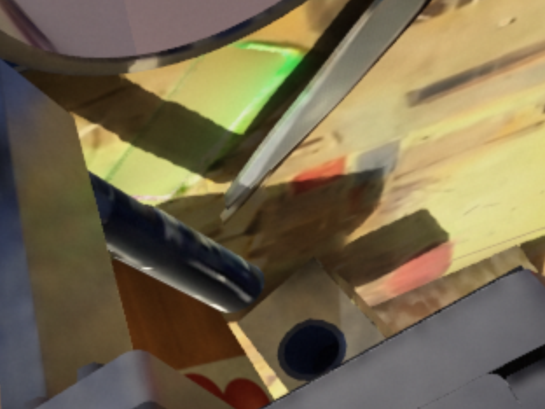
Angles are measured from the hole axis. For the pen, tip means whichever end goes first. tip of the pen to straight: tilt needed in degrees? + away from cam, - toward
+7.4°
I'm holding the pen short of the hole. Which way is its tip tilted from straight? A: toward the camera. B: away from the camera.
A
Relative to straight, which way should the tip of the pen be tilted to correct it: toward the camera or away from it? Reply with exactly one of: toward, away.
away
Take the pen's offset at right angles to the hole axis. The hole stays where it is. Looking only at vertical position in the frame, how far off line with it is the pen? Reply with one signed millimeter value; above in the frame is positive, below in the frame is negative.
+6 mm
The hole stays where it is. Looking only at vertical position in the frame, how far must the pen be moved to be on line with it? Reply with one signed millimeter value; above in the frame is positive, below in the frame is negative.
-6 mm
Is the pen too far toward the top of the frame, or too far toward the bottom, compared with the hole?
Too far toward the top
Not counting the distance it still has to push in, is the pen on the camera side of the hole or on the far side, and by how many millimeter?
On the camera side, 8 mm.
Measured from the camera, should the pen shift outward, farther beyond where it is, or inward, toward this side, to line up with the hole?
Outward
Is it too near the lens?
Yes
